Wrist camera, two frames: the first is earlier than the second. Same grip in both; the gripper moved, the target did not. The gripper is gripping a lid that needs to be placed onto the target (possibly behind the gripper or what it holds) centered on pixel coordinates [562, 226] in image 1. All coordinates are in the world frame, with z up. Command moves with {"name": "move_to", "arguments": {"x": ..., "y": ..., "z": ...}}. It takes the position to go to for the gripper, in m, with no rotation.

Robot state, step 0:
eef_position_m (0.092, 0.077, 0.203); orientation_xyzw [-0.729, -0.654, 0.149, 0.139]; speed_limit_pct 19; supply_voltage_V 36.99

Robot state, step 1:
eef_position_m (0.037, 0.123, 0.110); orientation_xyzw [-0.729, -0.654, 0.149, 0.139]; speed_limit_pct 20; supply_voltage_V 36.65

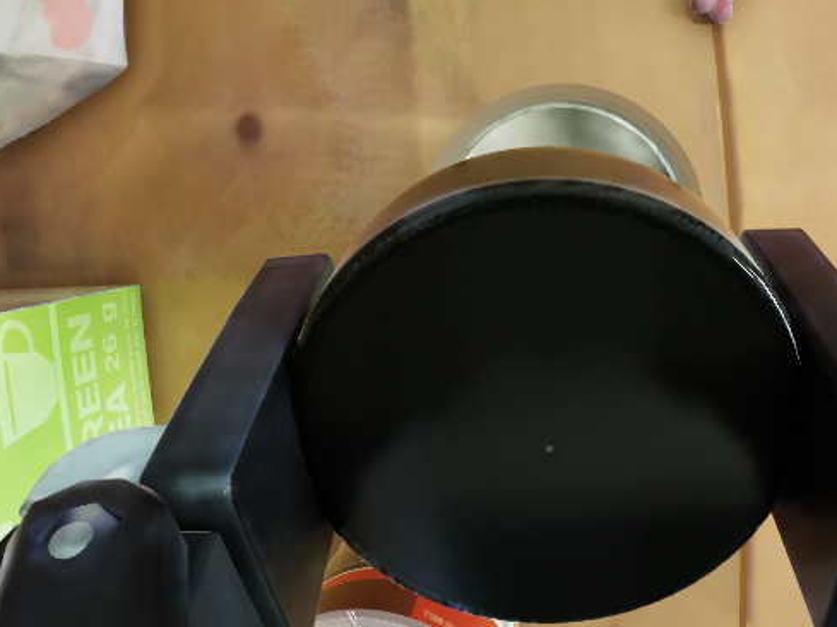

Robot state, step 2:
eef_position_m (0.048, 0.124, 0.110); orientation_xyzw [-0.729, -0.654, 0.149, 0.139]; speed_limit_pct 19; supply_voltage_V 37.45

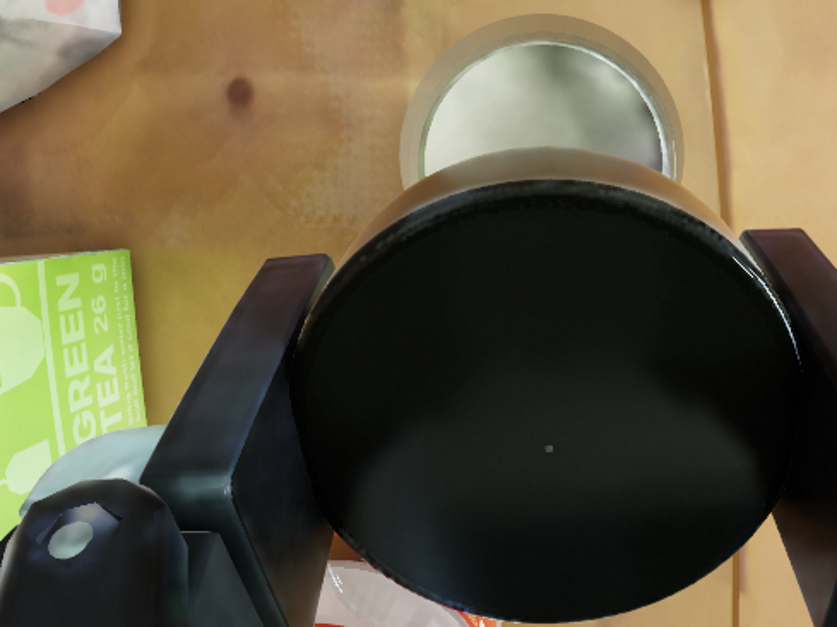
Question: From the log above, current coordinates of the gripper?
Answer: (0.048, 0.124, 0.110)
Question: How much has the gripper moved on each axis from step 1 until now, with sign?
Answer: (0.011, 0.001, 0.000)
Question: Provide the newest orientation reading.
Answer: [-0.729, -0.654, 0.149, 0.139]
